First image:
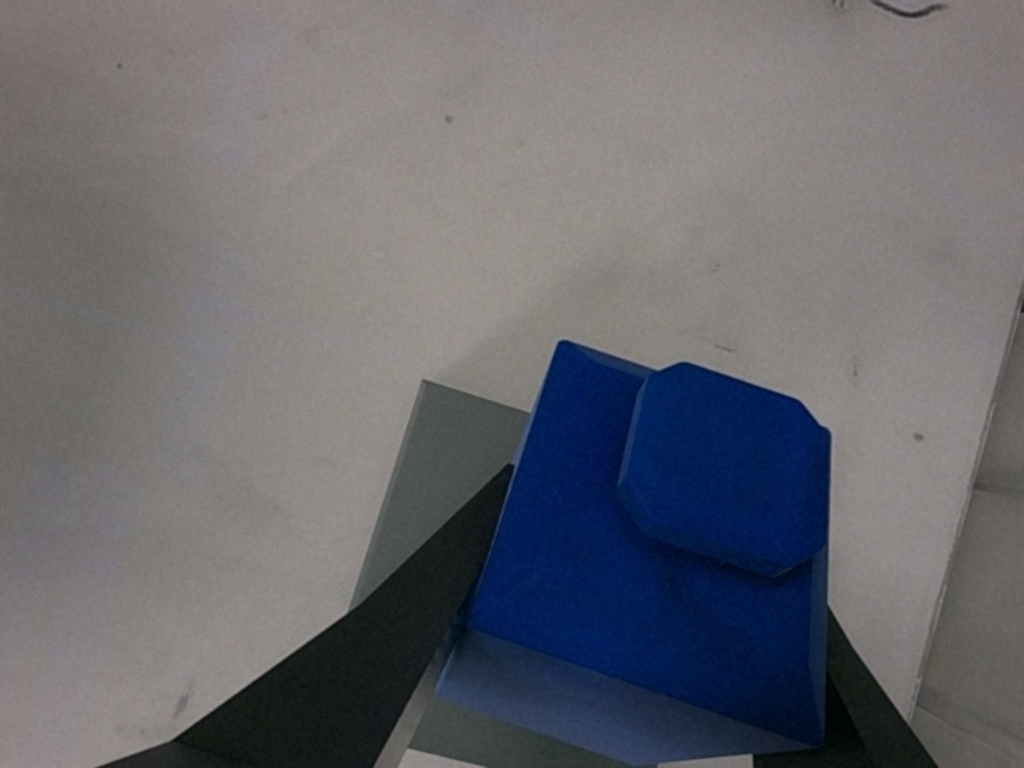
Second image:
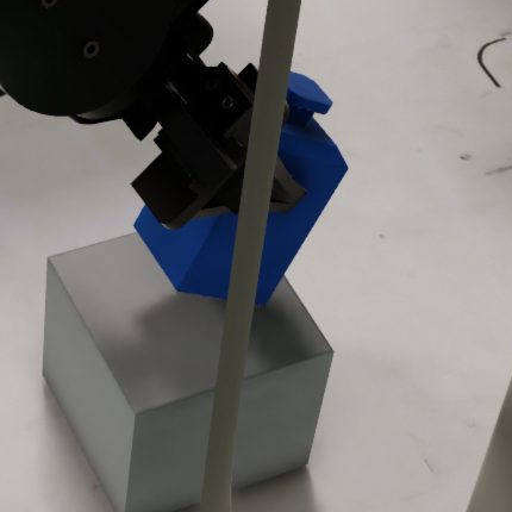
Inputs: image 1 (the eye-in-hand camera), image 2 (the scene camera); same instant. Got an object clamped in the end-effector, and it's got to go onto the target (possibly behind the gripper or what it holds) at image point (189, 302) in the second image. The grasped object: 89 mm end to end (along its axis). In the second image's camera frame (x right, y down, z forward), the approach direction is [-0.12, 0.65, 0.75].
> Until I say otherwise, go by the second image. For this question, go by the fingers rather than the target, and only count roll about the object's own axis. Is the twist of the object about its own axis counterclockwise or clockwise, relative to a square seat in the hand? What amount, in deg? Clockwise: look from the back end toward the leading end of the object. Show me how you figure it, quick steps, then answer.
Across its leading end, its midline runs from (153, 257) to (242, 274)
Square in the fingers, that would run from (154, 258) to (241, 273)
So it's rolled about 1° clockwise
Answer: 1° clockwise
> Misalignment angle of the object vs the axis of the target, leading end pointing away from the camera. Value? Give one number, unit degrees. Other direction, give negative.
-22
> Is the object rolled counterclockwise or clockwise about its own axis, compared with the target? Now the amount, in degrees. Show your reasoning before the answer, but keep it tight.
Across its leading end, its midline runs from (153, 257) to (242, 274)
Matched to the target, that would run from (155, 259) to (240, 272)
So it's rolled about 4° clockwise
Answer: 4° clockwise
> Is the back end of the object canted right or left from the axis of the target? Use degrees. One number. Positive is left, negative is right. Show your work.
Leading end at (198, 266)
50 mm back along its center line: (256, 166)
If it were straight, that would be at (210, 179)
The difference has a component of 44.3 px right
At about 2.55 px/mm, that's 44.3 / 2.55 = 17.4 mm
Its back end leans asin(17.4 / 50) = 20° that way, so its leading end points left
Answer: -20
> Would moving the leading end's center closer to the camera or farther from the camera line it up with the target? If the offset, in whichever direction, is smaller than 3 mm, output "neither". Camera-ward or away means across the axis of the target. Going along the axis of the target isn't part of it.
neither
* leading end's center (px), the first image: (562, 622)
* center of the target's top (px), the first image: (536, 596)
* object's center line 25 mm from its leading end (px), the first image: (590, 594)
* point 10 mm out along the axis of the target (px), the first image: (544, 608)
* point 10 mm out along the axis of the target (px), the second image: (191, 286)
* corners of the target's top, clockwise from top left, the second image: (46, 255), (238, 201), (335, 350), (135, 415)
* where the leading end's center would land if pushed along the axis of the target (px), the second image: (193, 303)
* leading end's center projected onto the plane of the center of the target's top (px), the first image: (542, 592)
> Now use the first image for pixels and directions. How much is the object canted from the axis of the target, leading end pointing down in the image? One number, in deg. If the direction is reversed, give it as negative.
+29
